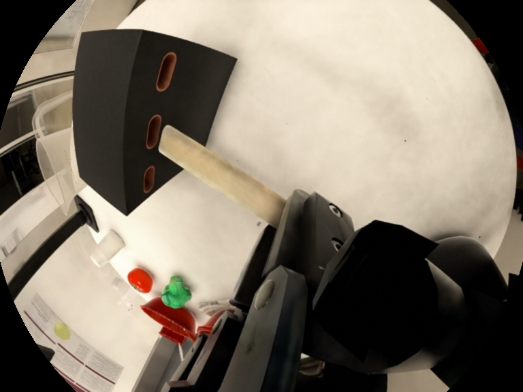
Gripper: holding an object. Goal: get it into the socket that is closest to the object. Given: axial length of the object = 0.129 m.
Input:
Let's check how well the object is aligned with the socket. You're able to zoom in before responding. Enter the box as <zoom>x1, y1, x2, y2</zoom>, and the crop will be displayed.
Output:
<zoom>130, 70, 290, 230</zoom>
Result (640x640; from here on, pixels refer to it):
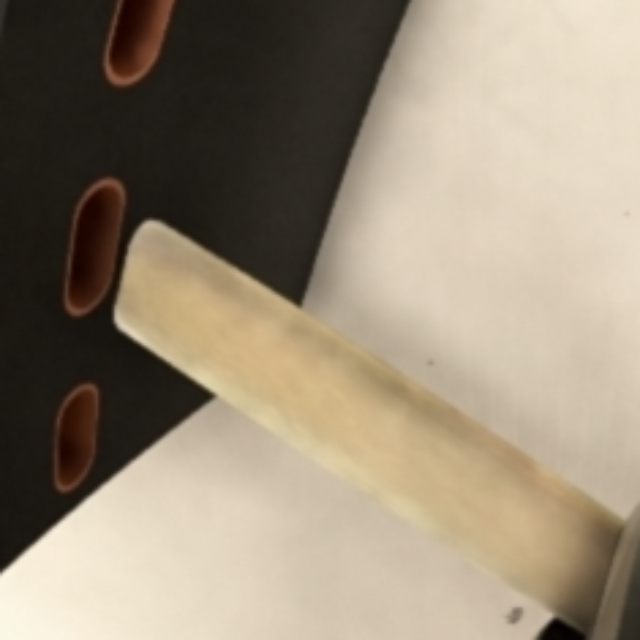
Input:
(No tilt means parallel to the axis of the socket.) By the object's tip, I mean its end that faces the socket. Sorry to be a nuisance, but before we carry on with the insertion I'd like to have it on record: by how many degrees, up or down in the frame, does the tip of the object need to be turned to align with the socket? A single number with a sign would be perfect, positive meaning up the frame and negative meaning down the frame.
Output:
-6°
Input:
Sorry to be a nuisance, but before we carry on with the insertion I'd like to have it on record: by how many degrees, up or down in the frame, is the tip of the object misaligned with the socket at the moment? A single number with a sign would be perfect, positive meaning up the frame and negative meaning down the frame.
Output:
+6°
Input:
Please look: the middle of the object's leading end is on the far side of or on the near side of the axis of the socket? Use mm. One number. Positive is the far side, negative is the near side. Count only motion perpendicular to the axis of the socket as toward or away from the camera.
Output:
-4
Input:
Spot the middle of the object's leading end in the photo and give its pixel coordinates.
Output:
(131, 271)
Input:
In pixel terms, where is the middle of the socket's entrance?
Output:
(94, 248)
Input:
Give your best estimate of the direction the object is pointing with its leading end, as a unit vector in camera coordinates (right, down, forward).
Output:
[-0.84, -0.54, -0.05]
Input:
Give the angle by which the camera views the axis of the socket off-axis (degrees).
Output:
54 deg
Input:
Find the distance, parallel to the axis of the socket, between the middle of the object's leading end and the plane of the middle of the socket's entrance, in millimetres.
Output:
9 mm
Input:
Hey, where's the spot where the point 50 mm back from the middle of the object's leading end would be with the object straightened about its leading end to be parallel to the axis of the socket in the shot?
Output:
(565, 489)
